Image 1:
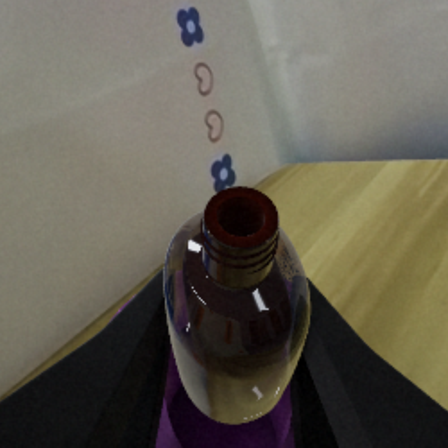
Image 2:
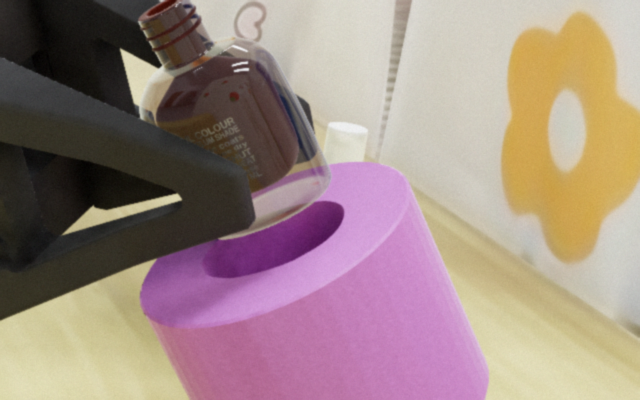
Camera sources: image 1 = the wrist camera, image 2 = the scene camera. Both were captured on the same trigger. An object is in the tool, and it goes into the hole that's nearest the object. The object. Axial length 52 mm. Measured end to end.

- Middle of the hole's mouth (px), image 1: (226, 384)
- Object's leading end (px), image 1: (229, 349)
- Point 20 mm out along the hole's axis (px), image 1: (231, 341)
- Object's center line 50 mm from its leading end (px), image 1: (240, 223)
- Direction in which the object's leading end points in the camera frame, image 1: [-0.04, 0.72, 0.69]
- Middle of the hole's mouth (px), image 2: (272, 238)
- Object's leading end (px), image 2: (272, 207)
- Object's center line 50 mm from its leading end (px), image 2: (167, 16)
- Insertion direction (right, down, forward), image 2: [0.39, 0.84, 0.39]
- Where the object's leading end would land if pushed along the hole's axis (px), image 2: (286, 237)
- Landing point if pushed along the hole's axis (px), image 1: (227, 366)
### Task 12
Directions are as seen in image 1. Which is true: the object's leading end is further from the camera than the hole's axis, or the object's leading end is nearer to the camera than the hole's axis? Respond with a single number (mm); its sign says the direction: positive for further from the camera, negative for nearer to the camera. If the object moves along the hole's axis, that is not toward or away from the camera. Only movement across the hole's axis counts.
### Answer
+4.2
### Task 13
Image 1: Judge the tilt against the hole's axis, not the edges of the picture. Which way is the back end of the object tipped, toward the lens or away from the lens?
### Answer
Toward the lens
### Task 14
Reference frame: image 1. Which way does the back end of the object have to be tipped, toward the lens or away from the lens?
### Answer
Away from the lens
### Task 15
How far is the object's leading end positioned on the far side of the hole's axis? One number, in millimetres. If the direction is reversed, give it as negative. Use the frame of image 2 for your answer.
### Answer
-2.9
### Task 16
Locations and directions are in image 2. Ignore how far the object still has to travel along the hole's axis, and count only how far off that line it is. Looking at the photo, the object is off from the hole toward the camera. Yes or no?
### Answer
Yes
